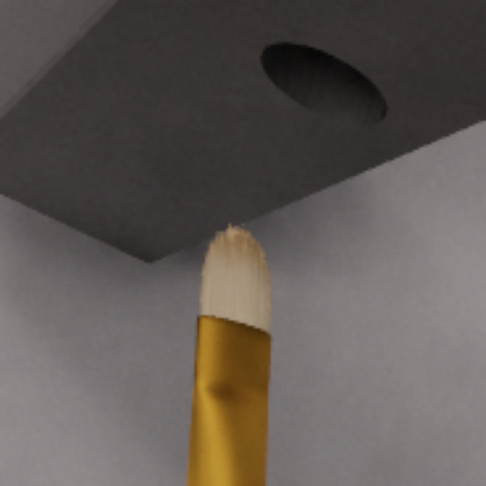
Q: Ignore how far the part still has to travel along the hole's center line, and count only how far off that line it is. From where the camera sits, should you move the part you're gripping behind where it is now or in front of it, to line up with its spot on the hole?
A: In front
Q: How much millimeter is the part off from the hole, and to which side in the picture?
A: 3.7 mm to the left
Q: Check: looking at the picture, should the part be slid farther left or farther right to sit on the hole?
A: Farther right
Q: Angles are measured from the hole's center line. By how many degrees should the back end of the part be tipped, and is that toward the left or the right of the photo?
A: 11.8°, toward the left.
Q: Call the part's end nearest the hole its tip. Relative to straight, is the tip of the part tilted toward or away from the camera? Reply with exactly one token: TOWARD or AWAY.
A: AWAY
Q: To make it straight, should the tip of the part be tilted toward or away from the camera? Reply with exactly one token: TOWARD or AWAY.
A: TOWARD
